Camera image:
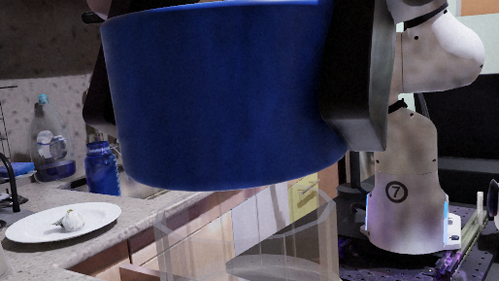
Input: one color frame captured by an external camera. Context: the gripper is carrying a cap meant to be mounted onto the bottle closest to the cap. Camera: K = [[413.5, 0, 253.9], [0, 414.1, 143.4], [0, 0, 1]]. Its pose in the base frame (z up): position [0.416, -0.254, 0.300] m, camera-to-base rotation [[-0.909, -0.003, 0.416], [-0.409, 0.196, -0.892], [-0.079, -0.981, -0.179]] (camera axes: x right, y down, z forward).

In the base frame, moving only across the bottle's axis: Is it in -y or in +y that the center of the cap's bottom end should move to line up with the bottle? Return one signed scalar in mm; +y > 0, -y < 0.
-2.4

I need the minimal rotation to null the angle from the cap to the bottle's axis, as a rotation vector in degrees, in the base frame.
[3, 1, 0]

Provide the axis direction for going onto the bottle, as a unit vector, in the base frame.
[0.00, 0.00, -1.00]

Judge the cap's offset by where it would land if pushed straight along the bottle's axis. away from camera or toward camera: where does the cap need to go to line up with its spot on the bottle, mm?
away from camera, 2.4 mm

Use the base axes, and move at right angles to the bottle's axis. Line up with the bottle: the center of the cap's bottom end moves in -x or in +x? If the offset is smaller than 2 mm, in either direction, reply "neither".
neither

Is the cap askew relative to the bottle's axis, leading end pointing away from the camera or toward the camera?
Away

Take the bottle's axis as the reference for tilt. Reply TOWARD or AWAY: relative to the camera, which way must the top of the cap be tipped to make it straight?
AWAY

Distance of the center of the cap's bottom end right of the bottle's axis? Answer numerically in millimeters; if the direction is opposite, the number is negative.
-0.5

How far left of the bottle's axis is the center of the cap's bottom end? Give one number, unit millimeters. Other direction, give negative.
0.5

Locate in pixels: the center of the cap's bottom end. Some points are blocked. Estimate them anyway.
[237, 155]

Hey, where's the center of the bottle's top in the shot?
[244, 206]

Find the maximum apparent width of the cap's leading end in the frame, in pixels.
225 px

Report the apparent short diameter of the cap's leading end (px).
60 px

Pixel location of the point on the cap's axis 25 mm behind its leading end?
[223, 19]

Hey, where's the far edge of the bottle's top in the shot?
[242, 182]

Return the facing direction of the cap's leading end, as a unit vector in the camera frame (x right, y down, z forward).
[0.09, 0.97, 0.23]

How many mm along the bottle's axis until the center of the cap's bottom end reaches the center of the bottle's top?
11.1 mm

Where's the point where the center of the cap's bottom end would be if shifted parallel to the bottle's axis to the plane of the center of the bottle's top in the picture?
[242, 210]

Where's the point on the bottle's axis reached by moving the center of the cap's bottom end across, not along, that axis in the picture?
[239, 152]
